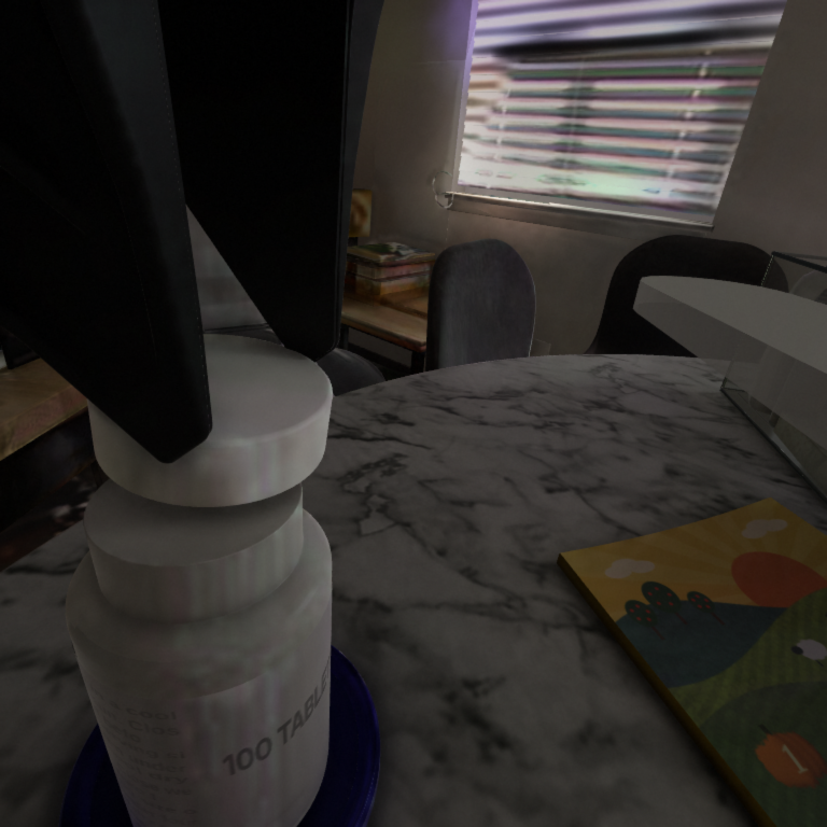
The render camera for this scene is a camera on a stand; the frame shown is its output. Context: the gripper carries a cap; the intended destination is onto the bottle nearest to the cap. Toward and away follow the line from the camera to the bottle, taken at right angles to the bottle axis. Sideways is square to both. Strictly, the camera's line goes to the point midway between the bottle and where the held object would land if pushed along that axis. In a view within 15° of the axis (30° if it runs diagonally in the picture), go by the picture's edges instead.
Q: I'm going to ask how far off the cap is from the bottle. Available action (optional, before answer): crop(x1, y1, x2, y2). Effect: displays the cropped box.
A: crop(0, 320, 390, 710)
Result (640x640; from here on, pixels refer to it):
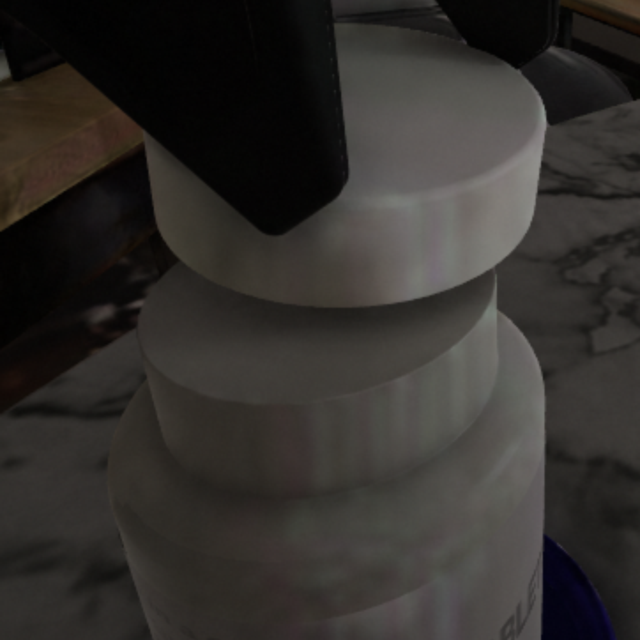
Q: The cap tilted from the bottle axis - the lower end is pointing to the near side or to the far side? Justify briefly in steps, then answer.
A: If it were straight, the cap would be seen about 61° from end-on
It's seen about 55° from end-on
Its top leans 61 - 55 = 6° to the near side, so its lower end points to the far side
Answer: Far side
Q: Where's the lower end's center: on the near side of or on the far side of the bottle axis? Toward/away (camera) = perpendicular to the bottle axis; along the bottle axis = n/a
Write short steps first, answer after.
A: Lower end at (359, 192), bottle at (328, 285)
Gap along the axis ≈ 5.4 mm
Pushed straight on, it lands at (363, 226)
Its miss has a component of 53.1 px to the far side
Scale that way ≈ 4.22 px/mm
Offset = 53.1 / 4.22 = 12.6 mm
Answer: Far side
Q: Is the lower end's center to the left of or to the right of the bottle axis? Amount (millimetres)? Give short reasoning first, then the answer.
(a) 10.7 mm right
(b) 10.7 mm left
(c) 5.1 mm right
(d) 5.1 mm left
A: Lower end at (359, 192), bottle at (328, 285)
Gap along the axis ≈ 5.4 mm
Pushed straight on, it lands at (363, 226)
Its miss has a component of 42.0 px right
Scale that way ≈ 8.3 px/mm
Offset = 42.0 / 8.3 = 5.1 mm
Answer: c
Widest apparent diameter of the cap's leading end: 378 px
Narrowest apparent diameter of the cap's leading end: 201 px
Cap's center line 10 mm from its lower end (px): (358, 129)
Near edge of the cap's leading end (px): (376, 310)
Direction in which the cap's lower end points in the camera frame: [-0.18, 0.84, 0.50]
